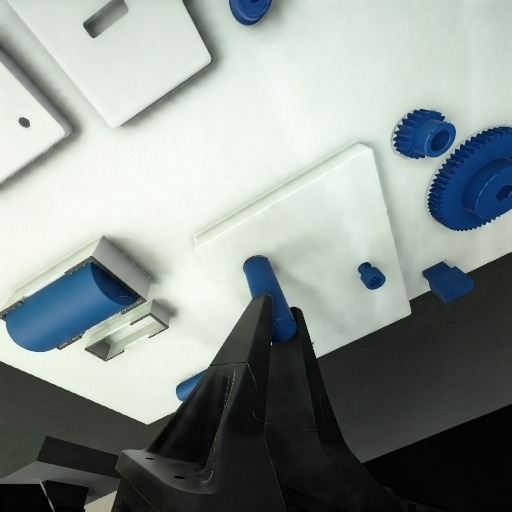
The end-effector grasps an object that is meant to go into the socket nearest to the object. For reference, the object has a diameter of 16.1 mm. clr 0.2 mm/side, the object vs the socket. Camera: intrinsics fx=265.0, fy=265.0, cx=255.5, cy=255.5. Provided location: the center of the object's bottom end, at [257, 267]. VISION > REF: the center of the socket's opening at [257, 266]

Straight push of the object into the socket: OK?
Yes. It's lined up and straight, so slide it straight in.
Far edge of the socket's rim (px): [260, 277]
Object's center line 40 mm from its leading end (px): [274, 316]
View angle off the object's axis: 38°
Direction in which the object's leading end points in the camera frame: [-0.20, -0.55, 0.81]
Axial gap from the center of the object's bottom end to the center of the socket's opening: 0.7 mm
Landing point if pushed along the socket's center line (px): [257, 266]
